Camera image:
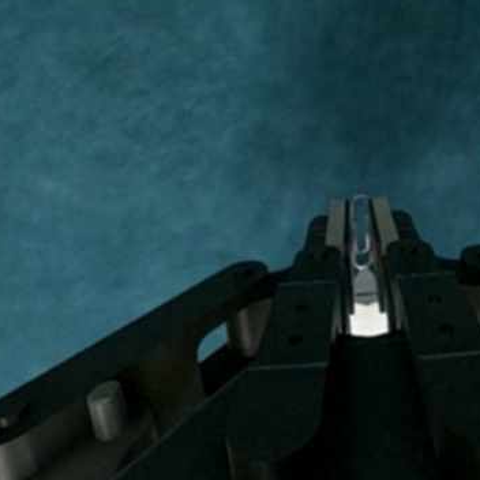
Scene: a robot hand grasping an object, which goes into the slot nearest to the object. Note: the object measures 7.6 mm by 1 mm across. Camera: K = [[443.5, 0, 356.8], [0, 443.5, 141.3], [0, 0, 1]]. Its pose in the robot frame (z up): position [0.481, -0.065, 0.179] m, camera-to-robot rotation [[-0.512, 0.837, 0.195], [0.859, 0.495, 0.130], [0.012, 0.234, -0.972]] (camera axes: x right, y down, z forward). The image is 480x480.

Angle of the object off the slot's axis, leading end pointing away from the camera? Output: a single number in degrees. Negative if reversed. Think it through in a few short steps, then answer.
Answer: Leading end at (363, 268)
20 mm back along its center line: (360, 218)
If it were straight, that would be at (359, 218)
The difference has a component of 0.1 px nearer to the camera
At about 1.12 px/mm, that's 0.1 / 1.12 = 0.1 mm
Its rear end leans asin(0.1 / 20) = 0° that way
Answer: 0
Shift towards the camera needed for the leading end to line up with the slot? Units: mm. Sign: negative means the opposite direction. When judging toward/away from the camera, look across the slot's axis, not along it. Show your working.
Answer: Leading end at (363, 268), slot at (366, 294)
Gap along the axis ≈ 14.8 mm
Pushed straight in, it lands at (366, 304)
Its miss has a component of 10.2 px nearer to the camera
Scale that way ≈ 1.51 px/mm
Offset = 10.2 / 1.51 = 6.8 mm
Answer: -6.8
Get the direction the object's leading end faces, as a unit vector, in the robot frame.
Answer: [0.82, 0.57, -0.01]
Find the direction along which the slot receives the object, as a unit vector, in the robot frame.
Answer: [0.82, 0.58, 0.00]
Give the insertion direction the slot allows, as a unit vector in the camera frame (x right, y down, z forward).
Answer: [0.08, 0.97, 0.23]
